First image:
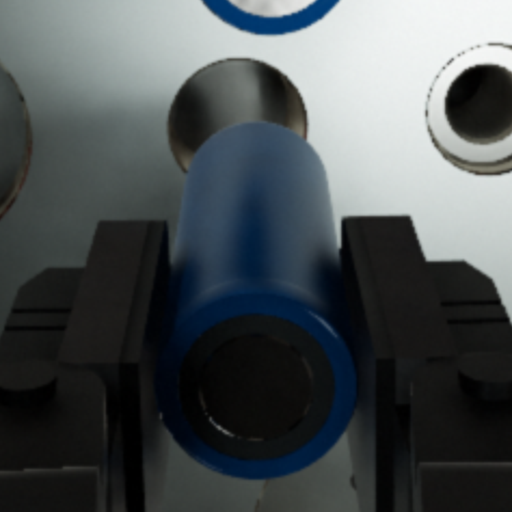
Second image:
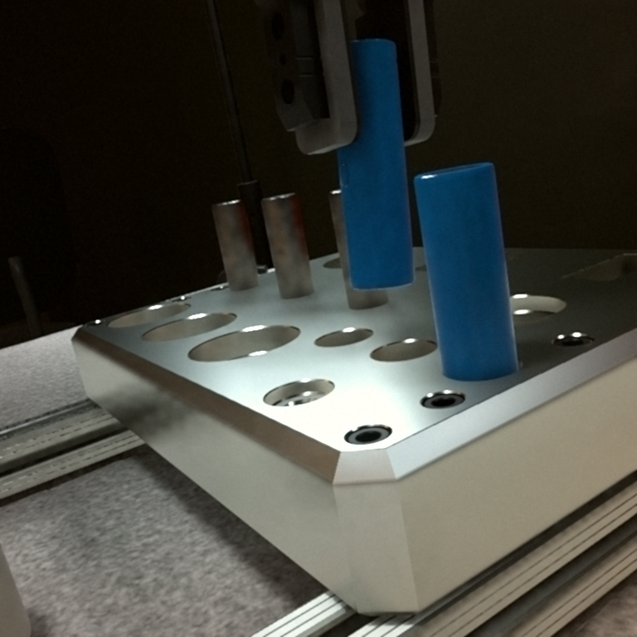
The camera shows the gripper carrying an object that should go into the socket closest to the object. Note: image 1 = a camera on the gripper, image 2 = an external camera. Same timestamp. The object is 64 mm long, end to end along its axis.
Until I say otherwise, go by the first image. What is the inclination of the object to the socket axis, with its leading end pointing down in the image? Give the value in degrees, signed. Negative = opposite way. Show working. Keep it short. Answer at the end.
Leading end at (256, 189)
50 mm back along its center line: (256, 332)
If it were straight, that would be at (313, 319)
The difference has a component of 12.4 px down in the image
At about 9.89 px/mm, that's 12.4 / 9.89 = 1.3 mm
Its tail end leans asin(1.3 / 50) = 1° that way, so its leading end points up in the image
Answer: -1
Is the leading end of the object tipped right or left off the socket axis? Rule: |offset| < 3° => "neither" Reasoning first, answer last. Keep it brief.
Leading end at (256, 189)
50 mm back along its center line: (256, 332)
If it were straight, that would be at (313, 319)
The difference has a component of 56.9 px left
At about 10.35 px/mm, that's 56.9 / 10.35 = 5.5 mm
Its tail end leans asin(5.5 / 50) = 6° that way, so its leading end points right
Answer: Right
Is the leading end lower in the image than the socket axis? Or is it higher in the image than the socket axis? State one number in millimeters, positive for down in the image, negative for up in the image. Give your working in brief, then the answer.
Leading end at (256, 189), socket at (237, 127)
Gap along the axis ≈ 18.9 mm
Pushed straight in, it lands at (241, 154)
Its miss has a component of 27.6 px down in the image
Scale that way ≈ 7.1 px/mm
Offset = 27.6 / 7.1 = 3.9 mm
Answer: +3.9
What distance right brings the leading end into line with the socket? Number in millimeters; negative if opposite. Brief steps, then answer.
Leading end at (256, 189), socket at (237, 127)
Gap along the axis ≈ 18.9 mm
Pushed straight in, it lands at (241, 154)
Its miss has a component of 3.7 px right
Scale that way ≈ 7.25 px/mm
Offset = 3.7 / 7.25 = 0.5 mm
Answer: -0.5
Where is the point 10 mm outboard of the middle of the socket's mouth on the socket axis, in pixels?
(245, 143)
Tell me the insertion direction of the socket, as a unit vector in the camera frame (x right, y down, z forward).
[-0.09, -0.23, 0.97]
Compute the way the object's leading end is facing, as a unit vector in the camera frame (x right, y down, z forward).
[0.02, -0.25, 0.97]
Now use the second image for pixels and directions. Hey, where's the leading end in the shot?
(382, 285)
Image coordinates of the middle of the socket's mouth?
(403, 350)
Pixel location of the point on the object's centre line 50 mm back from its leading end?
(366, 101)
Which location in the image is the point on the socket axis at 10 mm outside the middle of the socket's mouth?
(397, 316)
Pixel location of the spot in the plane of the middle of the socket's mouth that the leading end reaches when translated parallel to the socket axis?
(393, 349)
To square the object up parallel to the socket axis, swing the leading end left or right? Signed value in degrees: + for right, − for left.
+4
